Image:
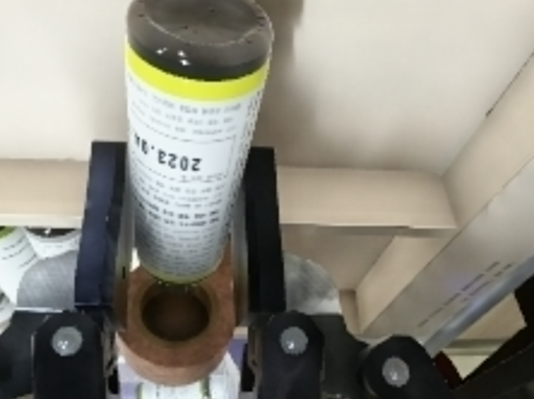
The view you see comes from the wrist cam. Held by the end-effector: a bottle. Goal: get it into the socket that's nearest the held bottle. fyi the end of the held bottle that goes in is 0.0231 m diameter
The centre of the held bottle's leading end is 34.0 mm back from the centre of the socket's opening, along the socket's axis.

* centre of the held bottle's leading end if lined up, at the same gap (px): [179, 258]
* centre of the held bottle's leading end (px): [177, 269]
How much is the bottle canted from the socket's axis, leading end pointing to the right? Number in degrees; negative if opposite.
-1
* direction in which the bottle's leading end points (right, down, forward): [-0.12, 0.52, 0.84]
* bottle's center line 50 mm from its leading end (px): [191, 122]
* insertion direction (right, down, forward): [-0.10, 0.47, 0.88]
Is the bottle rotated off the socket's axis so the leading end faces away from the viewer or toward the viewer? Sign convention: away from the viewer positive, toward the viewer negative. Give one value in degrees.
-4
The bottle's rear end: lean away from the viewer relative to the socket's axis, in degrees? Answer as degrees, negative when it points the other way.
+4
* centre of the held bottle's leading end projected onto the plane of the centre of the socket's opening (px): [174, 317]
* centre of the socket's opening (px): [176, 307]
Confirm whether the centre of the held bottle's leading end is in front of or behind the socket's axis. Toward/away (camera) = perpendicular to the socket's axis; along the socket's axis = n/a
in front
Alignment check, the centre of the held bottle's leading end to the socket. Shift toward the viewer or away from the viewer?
away
